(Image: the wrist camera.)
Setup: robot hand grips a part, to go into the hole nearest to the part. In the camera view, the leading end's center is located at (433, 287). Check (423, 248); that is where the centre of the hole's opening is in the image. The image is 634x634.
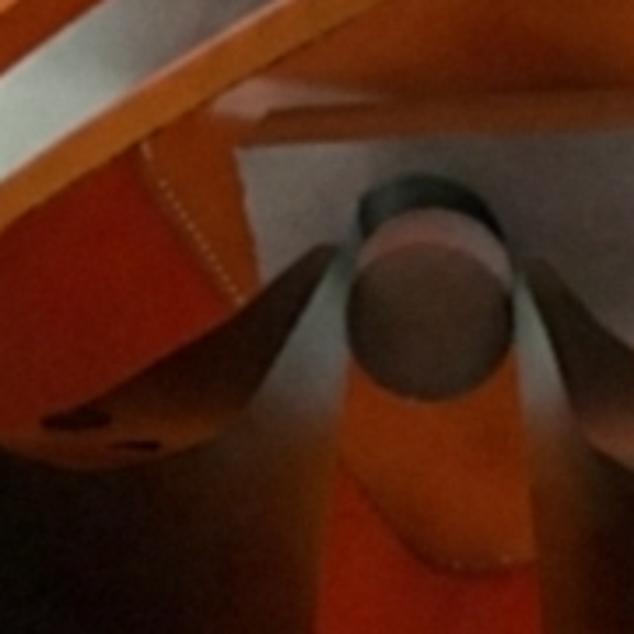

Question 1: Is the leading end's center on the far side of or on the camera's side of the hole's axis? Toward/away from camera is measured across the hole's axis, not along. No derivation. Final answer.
far side
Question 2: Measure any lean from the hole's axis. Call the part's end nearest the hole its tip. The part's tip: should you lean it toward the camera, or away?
toward
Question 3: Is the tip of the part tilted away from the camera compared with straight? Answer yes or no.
yes
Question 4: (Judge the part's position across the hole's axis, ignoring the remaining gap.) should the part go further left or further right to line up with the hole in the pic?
further left
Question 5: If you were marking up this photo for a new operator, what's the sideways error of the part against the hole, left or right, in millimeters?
Right, 3.7 mm
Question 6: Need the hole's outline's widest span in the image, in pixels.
163 px
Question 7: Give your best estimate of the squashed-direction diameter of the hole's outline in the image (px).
143 px
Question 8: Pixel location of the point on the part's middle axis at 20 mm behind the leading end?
(428, 326)
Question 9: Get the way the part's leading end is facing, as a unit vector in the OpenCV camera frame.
[0.01, -0.29, 0.96]
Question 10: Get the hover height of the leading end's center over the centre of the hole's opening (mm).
5.1 mm
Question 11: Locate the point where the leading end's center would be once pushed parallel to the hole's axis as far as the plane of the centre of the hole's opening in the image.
(437, 273)
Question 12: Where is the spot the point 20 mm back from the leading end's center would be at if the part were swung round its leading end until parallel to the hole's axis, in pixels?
(415, 349)
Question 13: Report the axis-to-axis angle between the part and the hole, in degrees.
13 degrees
